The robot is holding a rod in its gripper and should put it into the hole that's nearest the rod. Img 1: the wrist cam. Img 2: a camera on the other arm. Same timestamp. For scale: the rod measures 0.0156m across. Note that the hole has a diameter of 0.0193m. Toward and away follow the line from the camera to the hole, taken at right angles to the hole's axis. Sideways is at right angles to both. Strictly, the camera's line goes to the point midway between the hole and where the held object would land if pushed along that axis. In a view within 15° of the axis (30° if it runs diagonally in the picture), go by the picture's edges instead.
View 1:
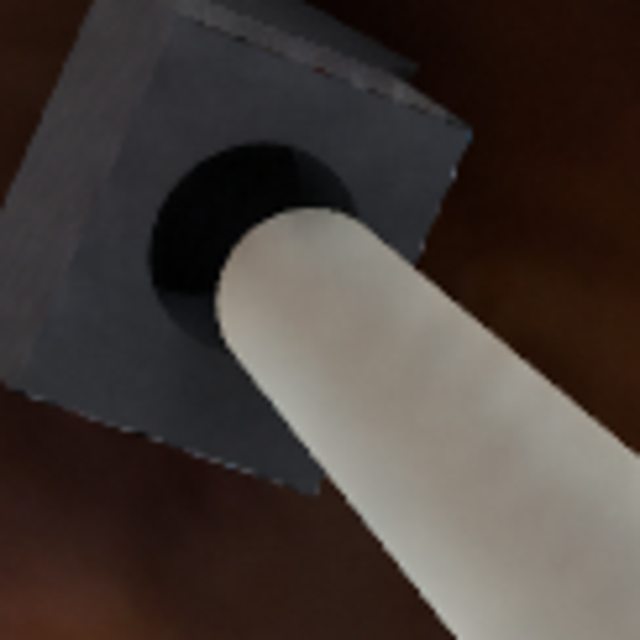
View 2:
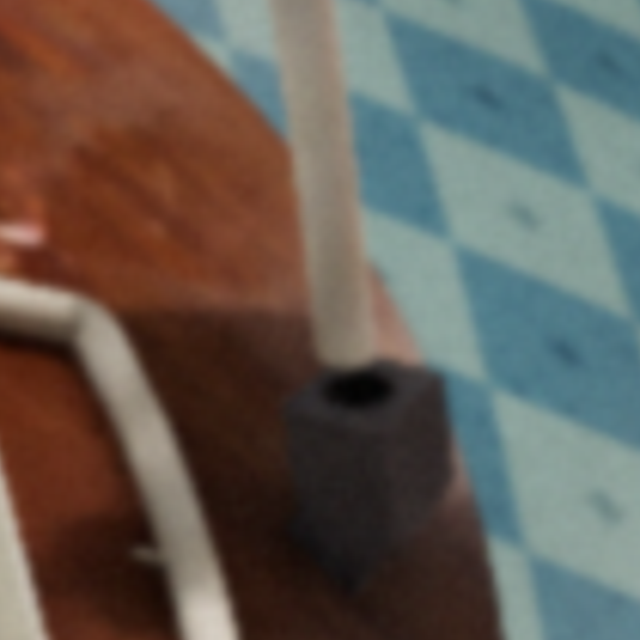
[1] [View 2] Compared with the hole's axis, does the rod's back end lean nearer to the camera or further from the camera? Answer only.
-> nearer

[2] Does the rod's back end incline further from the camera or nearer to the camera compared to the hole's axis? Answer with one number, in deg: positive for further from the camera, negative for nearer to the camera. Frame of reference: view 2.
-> -4

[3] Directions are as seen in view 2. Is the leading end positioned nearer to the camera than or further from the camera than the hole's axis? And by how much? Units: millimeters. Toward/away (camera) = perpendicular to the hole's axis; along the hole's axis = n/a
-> 2.7 mm further

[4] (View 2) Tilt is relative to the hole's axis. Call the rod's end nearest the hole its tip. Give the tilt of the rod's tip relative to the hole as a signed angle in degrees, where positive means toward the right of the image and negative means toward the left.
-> -4°
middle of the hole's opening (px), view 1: (256, 249)
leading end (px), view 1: (307, 297)
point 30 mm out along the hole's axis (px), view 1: (337, 325)
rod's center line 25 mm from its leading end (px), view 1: (356, 348)
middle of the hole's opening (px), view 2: (359, 390)
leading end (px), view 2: (346, 352)
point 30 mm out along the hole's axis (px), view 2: (341, 288)
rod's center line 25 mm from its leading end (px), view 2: (337, 270)
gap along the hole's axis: 9.9 mm
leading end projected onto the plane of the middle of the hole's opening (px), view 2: (351, 385)
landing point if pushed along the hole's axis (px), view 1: (281, 273)

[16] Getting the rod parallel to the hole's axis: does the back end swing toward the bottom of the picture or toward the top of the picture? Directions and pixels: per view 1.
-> down

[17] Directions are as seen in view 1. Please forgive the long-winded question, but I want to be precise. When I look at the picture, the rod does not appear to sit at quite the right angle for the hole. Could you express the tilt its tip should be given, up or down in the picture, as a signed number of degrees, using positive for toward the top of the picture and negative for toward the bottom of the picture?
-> +4°
